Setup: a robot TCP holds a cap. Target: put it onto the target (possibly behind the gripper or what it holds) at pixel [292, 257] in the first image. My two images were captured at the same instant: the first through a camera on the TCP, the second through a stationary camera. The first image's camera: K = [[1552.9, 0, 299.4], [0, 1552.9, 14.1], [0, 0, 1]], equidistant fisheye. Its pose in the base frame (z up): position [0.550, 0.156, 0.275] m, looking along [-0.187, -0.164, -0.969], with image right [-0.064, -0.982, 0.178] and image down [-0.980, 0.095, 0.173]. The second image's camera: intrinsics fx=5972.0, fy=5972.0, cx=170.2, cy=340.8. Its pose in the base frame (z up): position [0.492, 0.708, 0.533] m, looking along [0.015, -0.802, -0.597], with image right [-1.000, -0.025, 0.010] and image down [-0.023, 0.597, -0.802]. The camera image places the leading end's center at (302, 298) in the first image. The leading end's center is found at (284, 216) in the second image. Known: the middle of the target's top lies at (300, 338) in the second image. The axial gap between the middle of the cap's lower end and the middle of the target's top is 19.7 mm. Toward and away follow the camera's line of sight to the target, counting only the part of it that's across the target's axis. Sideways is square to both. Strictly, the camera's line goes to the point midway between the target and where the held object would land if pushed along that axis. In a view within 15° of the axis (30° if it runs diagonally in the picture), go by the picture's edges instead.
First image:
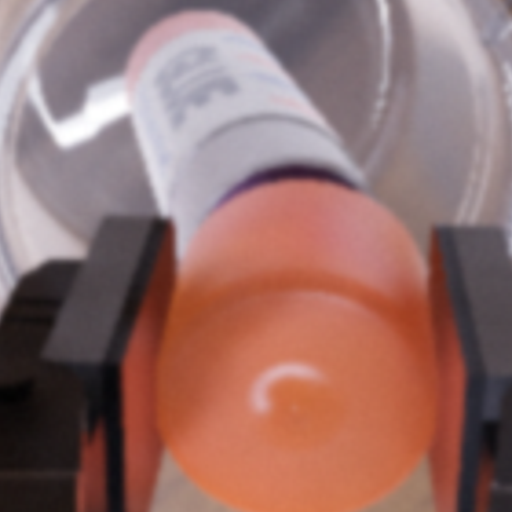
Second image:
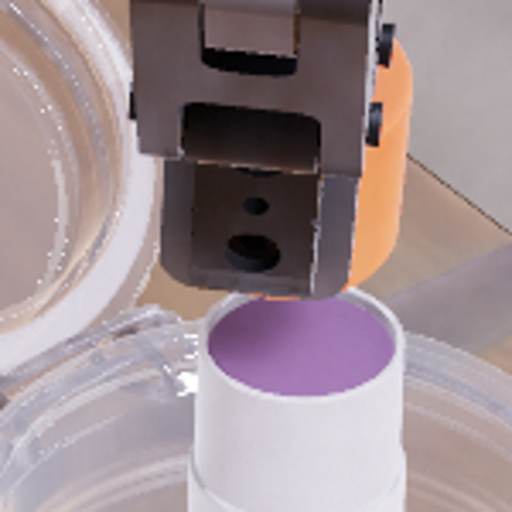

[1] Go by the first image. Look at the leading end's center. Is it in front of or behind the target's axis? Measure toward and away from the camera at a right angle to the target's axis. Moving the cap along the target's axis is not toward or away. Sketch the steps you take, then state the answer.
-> The first image: leading end at (302, 298), target at (292, 257)
The second image: leading end at (284, 216), target at (300, 338)
Let g be the gap along the axis, d the offset away from the first image's camera, and s the offset to the right in the first image
s ≈ -1.1 mm
In the first image it looks 4.4 mm out along the axis: 0.37 g + 0.93 d + 0.01 s = 4.4
In the second image it looks 14.5 mm out along the axis: 0.8 g + 0.23 d + 0.55 s = 14.5
Solving: g = 19.8 mm, d = -3.1 mm
=> in front
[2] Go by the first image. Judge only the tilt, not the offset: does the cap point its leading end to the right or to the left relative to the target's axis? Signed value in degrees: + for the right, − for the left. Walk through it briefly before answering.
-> Leading end at (302, 298)
20 mm back along its center line: (297, 383)
If it were straight, that would be at (340, 371)
The difference has a component of 43.7 px to the left
At about 10.53 px/mm, that's 43.7 / 10.53 = 4.2 mm
Its back end leans asin(4.2 / 20) = 12° that way, so its leading end points to the right
=> 12
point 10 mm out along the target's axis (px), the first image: (307, 286)
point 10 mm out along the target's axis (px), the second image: (302, 271)
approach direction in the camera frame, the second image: [-0.01, 0.80, 0.60]
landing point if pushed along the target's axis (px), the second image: (280, 349)
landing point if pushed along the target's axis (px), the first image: (272, 241)
